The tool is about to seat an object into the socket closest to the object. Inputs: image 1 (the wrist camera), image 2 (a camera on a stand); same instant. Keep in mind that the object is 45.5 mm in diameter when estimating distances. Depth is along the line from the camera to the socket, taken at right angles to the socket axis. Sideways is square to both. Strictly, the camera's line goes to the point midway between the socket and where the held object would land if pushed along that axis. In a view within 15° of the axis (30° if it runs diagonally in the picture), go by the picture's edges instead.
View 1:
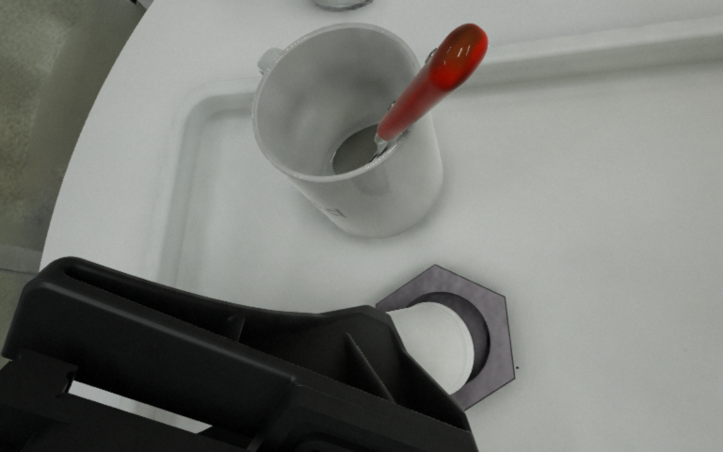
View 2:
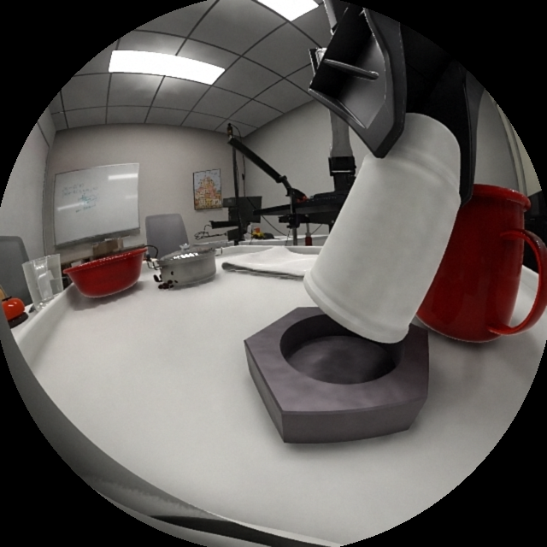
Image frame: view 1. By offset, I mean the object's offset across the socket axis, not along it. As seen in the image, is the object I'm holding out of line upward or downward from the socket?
downward
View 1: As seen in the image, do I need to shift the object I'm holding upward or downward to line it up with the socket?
upward
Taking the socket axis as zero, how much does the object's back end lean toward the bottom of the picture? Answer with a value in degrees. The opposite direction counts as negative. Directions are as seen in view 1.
6
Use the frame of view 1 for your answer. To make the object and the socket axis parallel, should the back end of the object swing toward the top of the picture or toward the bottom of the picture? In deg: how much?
Up, 6 deg
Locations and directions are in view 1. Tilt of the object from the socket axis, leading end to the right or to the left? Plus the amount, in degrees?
Right, 25 deg
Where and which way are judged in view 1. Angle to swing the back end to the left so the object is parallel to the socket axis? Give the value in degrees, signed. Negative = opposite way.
-25
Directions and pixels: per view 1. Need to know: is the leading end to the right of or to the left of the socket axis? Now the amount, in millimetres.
Left, 3 mm
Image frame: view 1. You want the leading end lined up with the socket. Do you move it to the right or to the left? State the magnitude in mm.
Right, 3 mm
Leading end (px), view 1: (432, 348)
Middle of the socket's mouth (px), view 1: (440, 339)
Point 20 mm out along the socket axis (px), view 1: (436, 338)
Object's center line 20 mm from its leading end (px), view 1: (409, 353)
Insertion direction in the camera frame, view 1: [0.27, 0.26, 0.93]
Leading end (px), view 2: (357, 302)
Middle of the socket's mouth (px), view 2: (343, 339)
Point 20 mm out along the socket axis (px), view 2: (346, 292)
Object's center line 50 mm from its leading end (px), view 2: (412, 179)
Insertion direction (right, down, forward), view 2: [0.07, 0.97, 0.22]
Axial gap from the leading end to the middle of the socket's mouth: 15 mm
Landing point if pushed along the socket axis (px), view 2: (353, 335)
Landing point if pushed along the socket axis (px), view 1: (435, 348)
